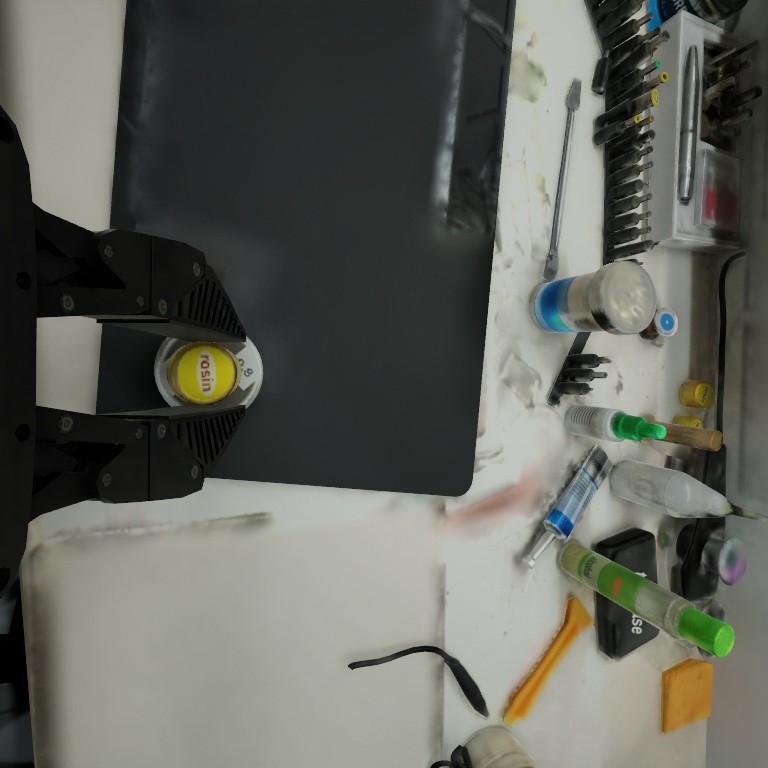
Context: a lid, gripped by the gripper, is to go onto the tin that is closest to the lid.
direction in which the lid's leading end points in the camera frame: [-0.64, -0.01, 0.77]
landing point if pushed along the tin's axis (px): (201, 372)
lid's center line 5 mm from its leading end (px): (204, 373)
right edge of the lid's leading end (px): (231, 373)
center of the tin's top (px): (213, 372)
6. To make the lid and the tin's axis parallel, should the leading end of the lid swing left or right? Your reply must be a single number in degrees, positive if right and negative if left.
17
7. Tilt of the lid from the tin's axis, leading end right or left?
left
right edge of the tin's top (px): (239, 372)
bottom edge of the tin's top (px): (213, 397)
